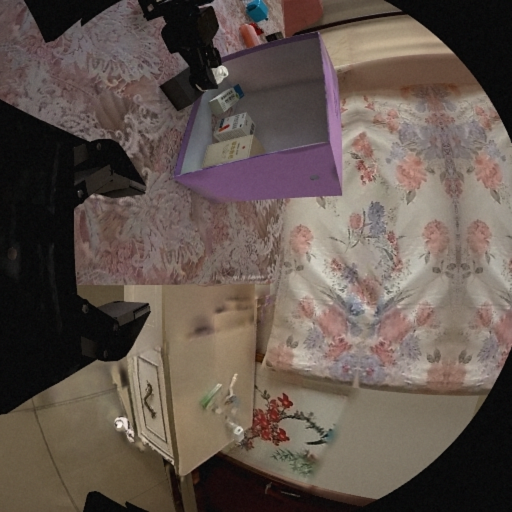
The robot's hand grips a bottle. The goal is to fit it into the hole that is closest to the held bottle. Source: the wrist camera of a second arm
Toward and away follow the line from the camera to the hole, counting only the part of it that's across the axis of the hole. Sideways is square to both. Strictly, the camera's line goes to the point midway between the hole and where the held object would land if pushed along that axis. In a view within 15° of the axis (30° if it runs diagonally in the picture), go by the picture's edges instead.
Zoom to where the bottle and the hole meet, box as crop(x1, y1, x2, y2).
crop(150, 40, 250, 140)
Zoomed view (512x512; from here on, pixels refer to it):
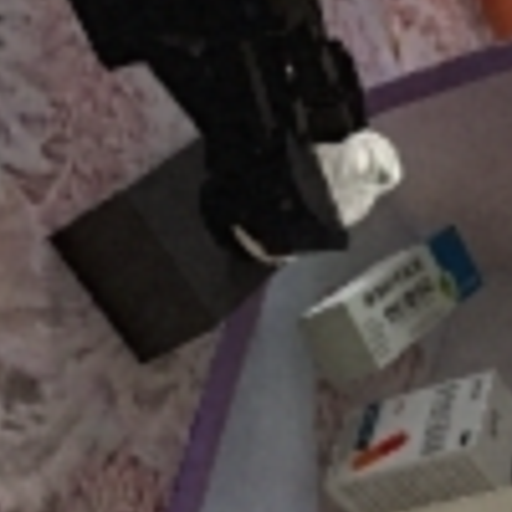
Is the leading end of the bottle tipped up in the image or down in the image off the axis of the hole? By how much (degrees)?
Down, 5 degrees
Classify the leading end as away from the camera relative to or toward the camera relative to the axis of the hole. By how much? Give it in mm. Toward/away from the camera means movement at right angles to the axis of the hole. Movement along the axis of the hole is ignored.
Unclear from this view: somewhere between 2 mm away and 15 mm away. I'd look again from closer, or from another side.
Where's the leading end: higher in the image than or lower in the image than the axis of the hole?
Lower
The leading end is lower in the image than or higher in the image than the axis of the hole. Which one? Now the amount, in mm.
Lower, 9 mm
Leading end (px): [260, 229]
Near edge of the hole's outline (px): [208, 230]
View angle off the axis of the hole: 54 degrees
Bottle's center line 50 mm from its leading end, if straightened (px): [376, 173]
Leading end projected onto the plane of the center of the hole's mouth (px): [253, 233]
